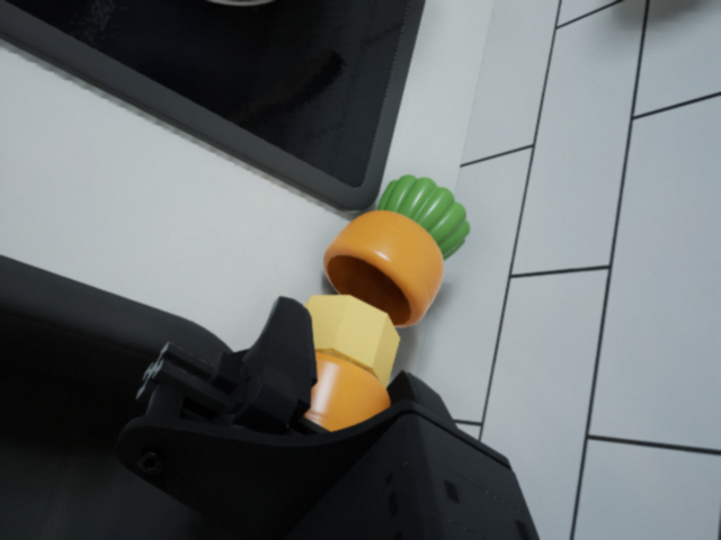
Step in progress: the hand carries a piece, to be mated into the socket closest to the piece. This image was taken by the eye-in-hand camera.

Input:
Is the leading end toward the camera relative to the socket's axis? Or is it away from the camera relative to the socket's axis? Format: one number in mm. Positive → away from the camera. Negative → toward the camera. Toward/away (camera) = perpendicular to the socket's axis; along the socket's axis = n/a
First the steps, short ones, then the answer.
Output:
Leading end at (348, 325), socket at (368, 290)
Gap along the axis ≈ 14.0 mm
Pushed straight in, it lands at (373, 291)
Its miss has a component of 2.7 px toward the camera
Scale that way ≈ 1.48 px/mm
Offset = 2.7 / 1.48 = 1.8 mm
So: -1.8
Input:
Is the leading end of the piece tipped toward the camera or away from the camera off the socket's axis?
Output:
Away
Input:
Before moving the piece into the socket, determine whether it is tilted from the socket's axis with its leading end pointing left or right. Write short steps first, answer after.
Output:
Leading end at (348, 325)
30 mm back along its center line: (318, 415)
If it were straight, that would be at (288, 404)
The difference has a component of 29.9 px right
At about 3.66 px/mm, that's 29.9 / 3.66 = 8.2 mm
Its tail end leans asin(8.2 / 30) = 16° that way, so its leading end points left
So: Left
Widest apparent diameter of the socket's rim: 100 px
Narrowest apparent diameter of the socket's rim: 45 px
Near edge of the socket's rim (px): (382, 271)
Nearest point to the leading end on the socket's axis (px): (342, 324)
